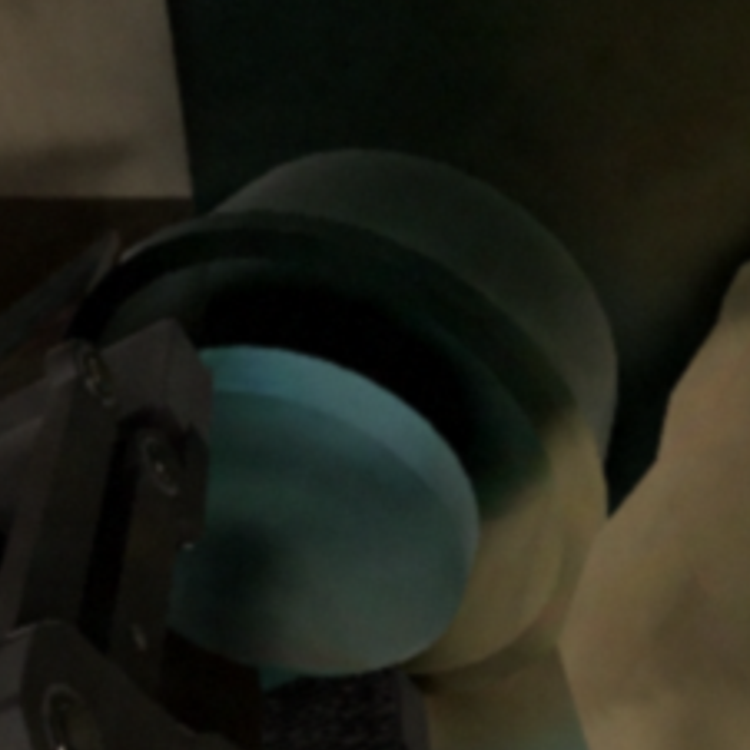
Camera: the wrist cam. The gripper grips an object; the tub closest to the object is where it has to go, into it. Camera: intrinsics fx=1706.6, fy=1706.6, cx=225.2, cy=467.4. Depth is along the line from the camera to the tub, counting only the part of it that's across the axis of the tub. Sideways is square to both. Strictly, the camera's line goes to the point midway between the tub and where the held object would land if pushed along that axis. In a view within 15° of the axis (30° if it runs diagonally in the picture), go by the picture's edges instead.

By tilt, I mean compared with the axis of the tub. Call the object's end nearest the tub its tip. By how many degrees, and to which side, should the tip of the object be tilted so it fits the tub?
8° to the right
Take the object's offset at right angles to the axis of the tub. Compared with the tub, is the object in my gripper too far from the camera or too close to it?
It's too close to the camera.
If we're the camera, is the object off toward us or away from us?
toward us
